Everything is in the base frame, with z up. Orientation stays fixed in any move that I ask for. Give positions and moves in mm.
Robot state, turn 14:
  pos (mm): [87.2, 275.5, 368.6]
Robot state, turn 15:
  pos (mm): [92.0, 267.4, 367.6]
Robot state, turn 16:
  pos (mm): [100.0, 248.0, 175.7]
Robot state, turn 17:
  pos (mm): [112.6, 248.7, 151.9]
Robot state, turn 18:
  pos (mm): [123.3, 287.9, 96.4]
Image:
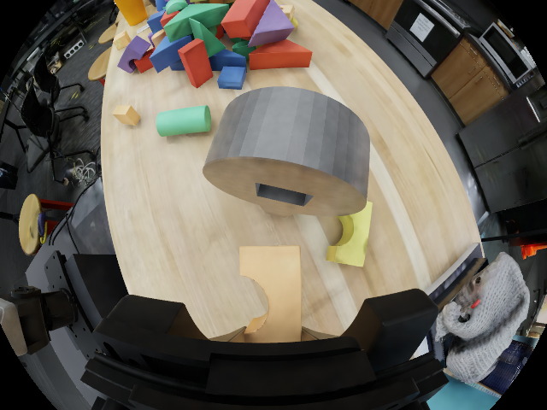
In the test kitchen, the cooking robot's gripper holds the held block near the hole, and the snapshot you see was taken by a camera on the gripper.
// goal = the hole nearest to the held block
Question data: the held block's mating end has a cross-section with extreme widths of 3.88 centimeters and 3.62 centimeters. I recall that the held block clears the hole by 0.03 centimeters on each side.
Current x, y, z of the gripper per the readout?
[123.3, 287.9, 96.4]
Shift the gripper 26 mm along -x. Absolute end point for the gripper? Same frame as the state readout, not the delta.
[97.3, 287.9, 96.4]
